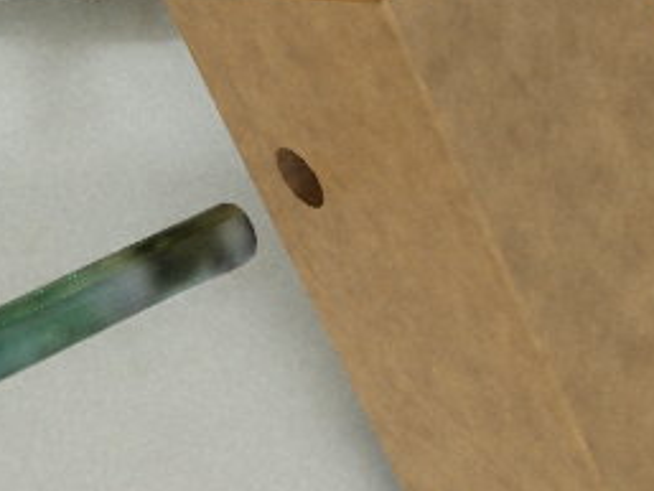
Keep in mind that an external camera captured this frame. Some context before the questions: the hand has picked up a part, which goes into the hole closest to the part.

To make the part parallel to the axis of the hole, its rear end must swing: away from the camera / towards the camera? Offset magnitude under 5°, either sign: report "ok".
away
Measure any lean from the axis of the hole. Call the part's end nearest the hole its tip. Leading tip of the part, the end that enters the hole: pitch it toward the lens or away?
Toward the lens
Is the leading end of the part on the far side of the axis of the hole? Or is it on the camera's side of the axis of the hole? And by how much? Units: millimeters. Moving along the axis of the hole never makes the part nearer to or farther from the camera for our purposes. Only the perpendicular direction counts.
far side, 2 mm
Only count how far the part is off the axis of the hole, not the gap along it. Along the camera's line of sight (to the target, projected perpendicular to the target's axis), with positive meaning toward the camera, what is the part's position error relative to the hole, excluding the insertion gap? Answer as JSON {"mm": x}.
{"mm": -2}
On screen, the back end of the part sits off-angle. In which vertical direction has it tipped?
Up
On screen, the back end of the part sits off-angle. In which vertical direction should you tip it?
Down
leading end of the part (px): [242, 229]
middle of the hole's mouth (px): [299, 178]
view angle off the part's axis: 60°
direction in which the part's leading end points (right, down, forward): [0.75, -0.37, 0.55]
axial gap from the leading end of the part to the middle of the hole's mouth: 10 mm
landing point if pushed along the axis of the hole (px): [300, 187]
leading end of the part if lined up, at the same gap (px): [241, 219]
